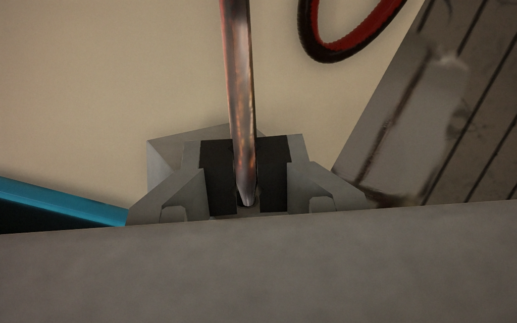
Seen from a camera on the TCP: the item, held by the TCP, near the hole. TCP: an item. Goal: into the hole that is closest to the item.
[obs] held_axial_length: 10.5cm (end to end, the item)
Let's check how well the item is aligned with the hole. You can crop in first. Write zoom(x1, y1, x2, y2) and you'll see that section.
zoom(150, 110, 320, 280)
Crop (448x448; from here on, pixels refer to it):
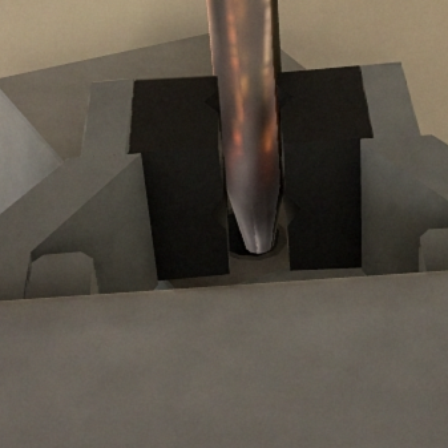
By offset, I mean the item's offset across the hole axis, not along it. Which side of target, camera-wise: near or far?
Near.
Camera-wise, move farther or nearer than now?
Farther
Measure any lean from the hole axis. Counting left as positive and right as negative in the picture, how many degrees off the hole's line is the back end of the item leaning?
9°
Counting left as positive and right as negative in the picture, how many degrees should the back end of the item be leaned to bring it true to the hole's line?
-9°
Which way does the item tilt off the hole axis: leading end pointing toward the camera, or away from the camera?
Toward
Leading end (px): [259, 245]
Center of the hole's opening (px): [245, 233]
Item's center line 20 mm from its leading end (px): [248, 102]
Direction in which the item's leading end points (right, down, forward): [0.05, 0.88, 0.47]
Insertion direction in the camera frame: [-0.10, 0.84, 0.53]
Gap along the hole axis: 5 mm
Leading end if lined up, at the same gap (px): [249, 200]
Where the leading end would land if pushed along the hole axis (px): [255, 279]
